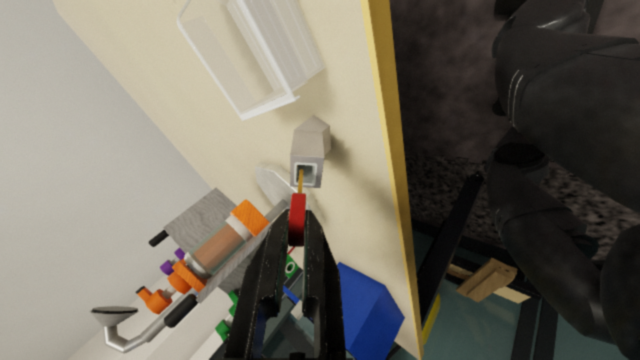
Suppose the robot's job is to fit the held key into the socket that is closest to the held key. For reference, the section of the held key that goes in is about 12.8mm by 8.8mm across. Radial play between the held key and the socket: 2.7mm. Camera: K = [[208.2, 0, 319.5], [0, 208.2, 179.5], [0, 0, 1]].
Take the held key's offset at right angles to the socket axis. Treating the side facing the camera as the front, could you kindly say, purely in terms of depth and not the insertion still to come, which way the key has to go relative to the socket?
Toward the back

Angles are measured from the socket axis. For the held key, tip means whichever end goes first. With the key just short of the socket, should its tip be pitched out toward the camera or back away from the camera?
Back away from the camera

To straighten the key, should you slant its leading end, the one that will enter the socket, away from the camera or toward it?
away

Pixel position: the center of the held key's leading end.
(301, 172)

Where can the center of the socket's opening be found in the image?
(305, 174)

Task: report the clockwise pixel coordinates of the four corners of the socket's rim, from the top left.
(296, 164), (315, 165), (313, 183), (296, 182)

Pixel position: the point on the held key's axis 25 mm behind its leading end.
(299, 195)

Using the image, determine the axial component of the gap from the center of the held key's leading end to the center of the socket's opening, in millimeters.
0.9 mm

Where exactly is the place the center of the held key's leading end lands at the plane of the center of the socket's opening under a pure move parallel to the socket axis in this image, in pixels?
(301, 171)
